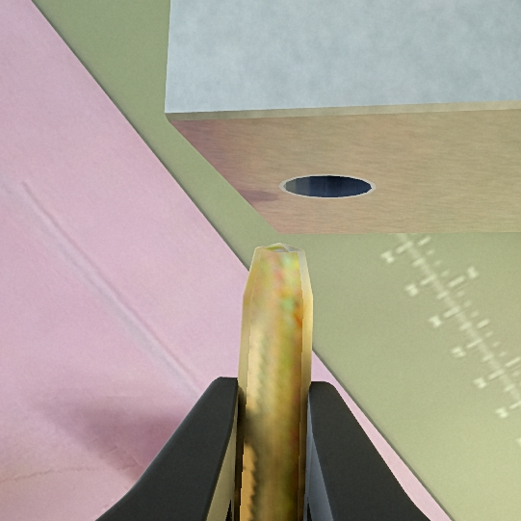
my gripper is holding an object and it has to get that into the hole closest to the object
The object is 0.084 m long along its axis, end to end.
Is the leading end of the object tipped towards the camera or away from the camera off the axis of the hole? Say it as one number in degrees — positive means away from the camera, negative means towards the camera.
-17
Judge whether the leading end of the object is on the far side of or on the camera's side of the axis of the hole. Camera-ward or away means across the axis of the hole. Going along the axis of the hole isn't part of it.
Far side
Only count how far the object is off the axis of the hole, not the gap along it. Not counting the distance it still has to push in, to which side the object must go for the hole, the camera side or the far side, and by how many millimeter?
To the camera side, 5 mm.
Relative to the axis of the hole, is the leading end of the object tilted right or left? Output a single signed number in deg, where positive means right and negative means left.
1
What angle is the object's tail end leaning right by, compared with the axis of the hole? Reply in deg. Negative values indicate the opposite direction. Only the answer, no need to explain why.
-1
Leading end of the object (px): (280, 242)
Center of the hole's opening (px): (327, 187)
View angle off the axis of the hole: 76°
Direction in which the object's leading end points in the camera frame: [0.04, -1.00, -0.08]
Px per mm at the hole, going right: 8.5
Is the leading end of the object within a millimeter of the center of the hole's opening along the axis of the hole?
No
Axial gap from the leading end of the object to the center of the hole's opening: 6 mm
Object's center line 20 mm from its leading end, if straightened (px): (275, 411)
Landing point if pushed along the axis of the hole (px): (281, 195)
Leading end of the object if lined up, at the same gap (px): (326, 236)
